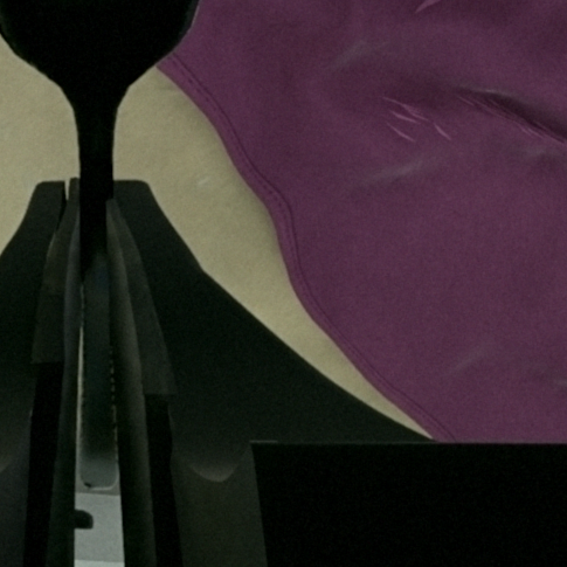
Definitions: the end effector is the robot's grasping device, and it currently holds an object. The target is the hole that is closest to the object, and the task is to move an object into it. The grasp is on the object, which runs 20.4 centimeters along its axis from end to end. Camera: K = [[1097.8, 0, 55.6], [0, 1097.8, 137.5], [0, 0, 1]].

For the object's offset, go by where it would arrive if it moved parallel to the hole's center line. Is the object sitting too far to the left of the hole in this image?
No
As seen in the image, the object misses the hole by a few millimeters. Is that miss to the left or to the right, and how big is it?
To the right, 3.0 mm
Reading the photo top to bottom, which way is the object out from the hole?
Toward the top
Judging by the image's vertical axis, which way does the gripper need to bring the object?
Down
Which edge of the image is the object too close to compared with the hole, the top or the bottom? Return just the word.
top
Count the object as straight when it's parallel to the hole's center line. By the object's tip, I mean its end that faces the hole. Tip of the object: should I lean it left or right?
Left.
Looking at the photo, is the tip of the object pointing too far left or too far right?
It's pointing too far right.
